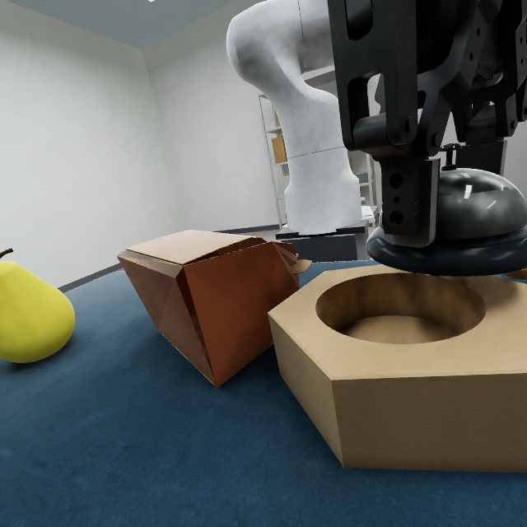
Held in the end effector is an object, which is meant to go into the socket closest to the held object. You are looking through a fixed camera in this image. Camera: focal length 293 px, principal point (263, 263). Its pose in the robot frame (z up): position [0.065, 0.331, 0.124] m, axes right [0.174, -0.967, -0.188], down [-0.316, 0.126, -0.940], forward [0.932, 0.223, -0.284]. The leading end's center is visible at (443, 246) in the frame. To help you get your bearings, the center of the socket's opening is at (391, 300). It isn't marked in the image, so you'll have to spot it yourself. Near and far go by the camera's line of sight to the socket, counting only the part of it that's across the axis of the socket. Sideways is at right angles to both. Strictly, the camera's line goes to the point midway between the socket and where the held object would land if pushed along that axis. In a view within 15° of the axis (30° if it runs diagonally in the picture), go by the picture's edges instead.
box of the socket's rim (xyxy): [315, 272, 486, 343]
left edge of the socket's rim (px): (317, 299)
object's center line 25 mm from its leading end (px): (446, 201)
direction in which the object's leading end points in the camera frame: [0.15, 0.93, 0.34]
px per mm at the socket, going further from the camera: 0.8
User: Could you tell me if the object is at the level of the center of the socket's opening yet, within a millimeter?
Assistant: no
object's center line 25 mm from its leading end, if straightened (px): (443, 201)
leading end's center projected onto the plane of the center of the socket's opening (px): (444, 283)
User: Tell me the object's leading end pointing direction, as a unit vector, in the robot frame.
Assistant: [0.05, 0.05, -1.00]
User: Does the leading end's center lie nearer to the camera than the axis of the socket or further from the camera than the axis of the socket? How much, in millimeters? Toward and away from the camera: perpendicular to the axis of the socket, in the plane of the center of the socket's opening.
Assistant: further, 23.5 mm
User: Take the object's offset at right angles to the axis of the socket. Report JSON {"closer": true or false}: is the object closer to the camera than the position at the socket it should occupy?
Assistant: {"closer": false}
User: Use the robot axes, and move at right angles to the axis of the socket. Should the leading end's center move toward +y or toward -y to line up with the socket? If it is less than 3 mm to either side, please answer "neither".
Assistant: +y
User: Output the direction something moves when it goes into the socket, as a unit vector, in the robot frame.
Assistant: [0.00, 0.00, -1.00]
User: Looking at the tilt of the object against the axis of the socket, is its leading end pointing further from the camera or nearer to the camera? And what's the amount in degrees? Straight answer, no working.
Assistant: further, 2 degrees
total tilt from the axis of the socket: 4 degrees
